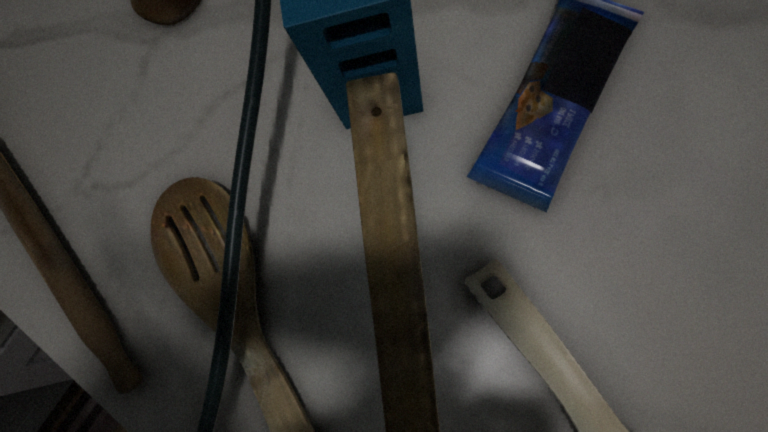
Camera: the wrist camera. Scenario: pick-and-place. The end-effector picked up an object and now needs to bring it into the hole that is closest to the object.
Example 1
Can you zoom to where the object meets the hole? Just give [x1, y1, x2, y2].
[280, 0, 570, 290]
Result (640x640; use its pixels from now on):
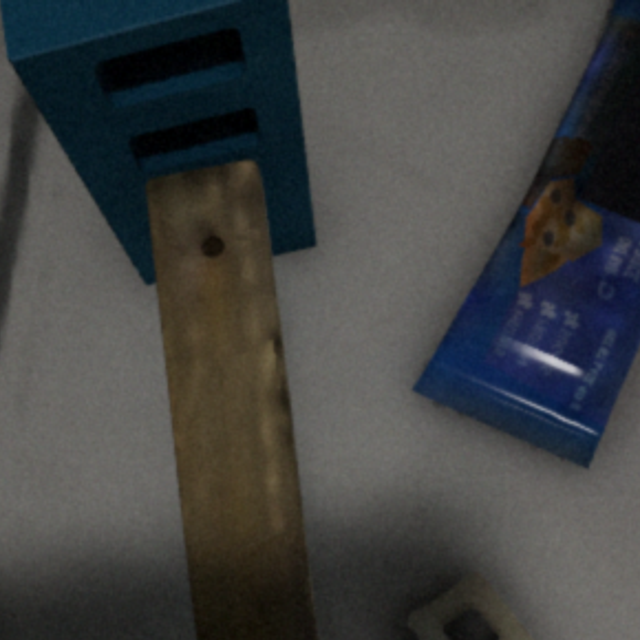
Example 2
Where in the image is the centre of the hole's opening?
(195, 141)
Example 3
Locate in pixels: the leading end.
(203, 177)
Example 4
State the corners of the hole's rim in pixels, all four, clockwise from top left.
(125, 138), (254, 106), (262, 144), (141, 173)
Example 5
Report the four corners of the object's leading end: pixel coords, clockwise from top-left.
(143, 176), (255, 154), (261, 178), (155, 199)
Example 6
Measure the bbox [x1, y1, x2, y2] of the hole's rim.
[125, 106, 262, 173]
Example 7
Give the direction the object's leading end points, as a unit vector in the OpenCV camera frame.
[-0.11, -0.97, 0.22]
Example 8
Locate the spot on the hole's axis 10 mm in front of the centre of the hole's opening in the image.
(203, 181)
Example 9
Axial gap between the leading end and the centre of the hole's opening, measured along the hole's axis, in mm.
13 mm
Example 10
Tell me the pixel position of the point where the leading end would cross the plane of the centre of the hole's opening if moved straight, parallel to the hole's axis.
(193, 125)
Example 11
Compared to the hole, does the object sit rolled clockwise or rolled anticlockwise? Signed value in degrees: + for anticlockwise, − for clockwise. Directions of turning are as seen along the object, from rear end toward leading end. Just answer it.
1
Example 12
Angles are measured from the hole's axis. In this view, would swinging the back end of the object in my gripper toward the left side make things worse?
Yes
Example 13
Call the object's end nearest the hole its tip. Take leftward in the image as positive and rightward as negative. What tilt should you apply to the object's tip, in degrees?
4°
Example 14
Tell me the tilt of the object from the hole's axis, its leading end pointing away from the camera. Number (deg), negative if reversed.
1
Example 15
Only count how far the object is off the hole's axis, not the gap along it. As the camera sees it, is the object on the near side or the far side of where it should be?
the near side
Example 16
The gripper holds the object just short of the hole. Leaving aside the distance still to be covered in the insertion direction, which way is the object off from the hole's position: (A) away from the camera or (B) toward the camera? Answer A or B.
B
